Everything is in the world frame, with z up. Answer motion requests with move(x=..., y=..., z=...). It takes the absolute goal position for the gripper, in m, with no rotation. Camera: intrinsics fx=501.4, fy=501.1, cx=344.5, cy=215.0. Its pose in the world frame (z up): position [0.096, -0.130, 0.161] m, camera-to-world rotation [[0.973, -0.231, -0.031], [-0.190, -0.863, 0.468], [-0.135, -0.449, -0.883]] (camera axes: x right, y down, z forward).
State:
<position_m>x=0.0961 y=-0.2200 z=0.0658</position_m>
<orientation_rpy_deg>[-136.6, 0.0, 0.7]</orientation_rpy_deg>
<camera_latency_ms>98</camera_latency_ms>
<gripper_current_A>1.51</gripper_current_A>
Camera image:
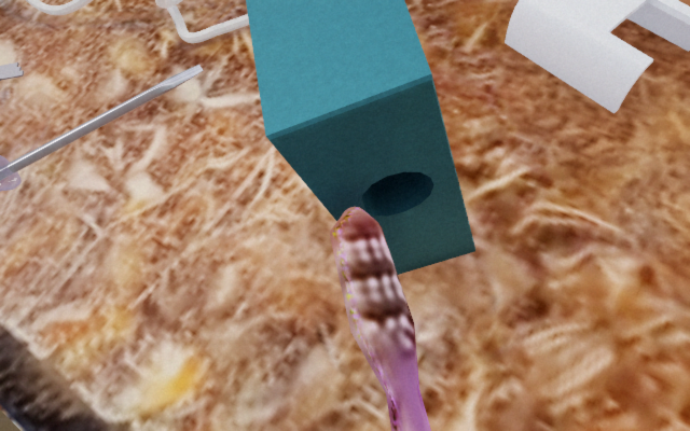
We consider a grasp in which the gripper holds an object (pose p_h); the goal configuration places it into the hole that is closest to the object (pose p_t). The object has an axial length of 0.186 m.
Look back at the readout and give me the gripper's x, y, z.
x=0.0961 y=-0.2200 z=0.0658

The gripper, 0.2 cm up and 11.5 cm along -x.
move(x=-0.0189, y=-0.2200, z=0.0678)
